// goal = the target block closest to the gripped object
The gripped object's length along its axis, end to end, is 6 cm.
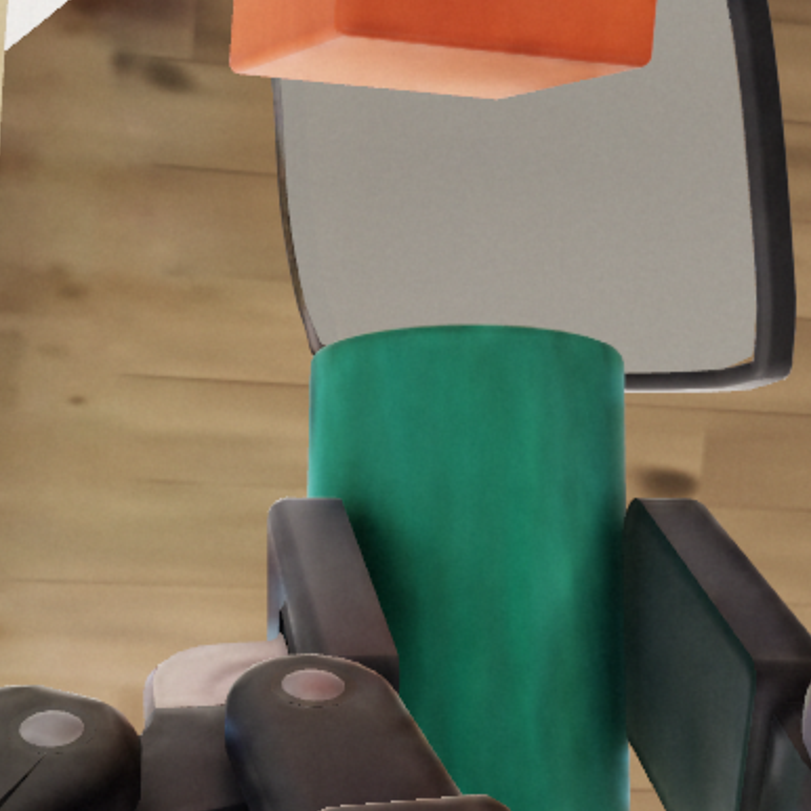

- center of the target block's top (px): [426, 72]
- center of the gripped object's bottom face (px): [463, 355]
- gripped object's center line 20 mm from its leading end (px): [463, 553]
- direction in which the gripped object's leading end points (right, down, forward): [0.04, -0.99, 0.16]
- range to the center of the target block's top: 17.1 cm
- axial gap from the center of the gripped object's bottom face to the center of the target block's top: 26.2 mm
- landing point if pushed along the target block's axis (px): [485, 93]

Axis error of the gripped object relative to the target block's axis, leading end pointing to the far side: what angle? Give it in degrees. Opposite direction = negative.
12

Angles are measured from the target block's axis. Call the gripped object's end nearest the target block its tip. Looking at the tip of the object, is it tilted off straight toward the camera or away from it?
Away

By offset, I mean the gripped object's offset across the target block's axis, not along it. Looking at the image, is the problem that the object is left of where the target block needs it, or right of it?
It's right of it.

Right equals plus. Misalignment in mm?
5.7 mm

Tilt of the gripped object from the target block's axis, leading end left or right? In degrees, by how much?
4° left

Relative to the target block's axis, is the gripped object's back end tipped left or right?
right

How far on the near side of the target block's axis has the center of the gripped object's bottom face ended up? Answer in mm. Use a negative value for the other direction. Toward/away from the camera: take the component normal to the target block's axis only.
-12.1

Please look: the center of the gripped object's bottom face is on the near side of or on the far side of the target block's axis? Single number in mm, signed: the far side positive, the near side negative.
12.1
